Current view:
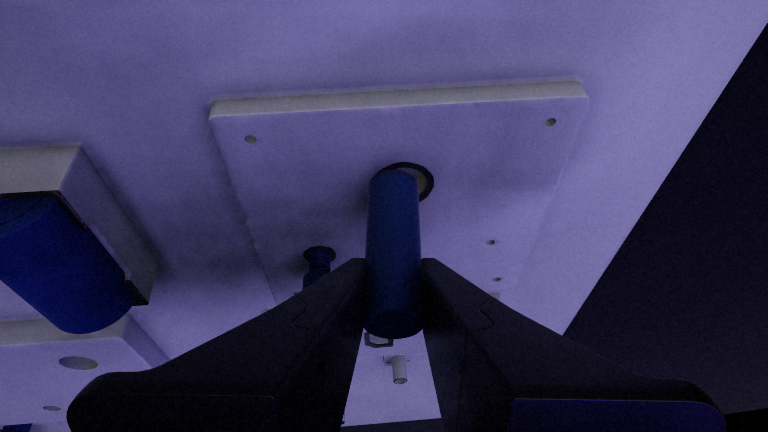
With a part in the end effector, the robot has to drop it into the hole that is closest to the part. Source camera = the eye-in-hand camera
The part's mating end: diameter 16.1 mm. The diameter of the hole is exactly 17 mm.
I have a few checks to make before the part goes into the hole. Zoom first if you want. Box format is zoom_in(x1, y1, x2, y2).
zoom_in(240, 110, 510, 380)
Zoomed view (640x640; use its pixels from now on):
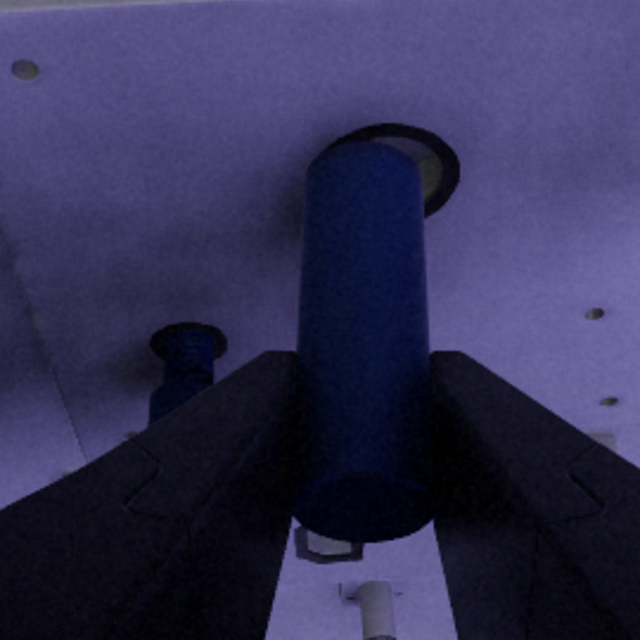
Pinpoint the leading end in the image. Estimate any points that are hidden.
[363, 180]
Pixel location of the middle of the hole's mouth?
[383, 179]
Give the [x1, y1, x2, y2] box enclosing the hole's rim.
[323, 136, 442, 218]
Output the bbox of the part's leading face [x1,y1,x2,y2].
[304, 138, 422, 219]
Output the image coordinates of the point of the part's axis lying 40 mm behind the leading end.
[362, 435]
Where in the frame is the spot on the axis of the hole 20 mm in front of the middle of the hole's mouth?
[399, 290]
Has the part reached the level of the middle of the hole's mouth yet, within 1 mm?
No
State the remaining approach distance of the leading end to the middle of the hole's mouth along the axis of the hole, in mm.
5 mm
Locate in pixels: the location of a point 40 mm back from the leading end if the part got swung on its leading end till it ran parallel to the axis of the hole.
[395, 436]
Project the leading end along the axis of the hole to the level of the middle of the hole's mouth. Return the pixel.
[360, 156]
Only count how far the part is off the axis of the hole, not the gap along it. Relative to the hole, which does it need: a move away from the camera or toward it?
away
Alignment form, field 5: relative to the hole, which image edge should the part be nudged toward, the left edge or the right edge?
Right edge
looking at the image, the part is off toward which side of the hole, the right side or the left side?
the left side
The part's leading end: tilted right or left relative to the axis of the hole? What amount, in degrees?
Right, 5°
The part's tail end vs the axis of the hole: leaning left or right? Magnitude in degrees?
Left, 5°
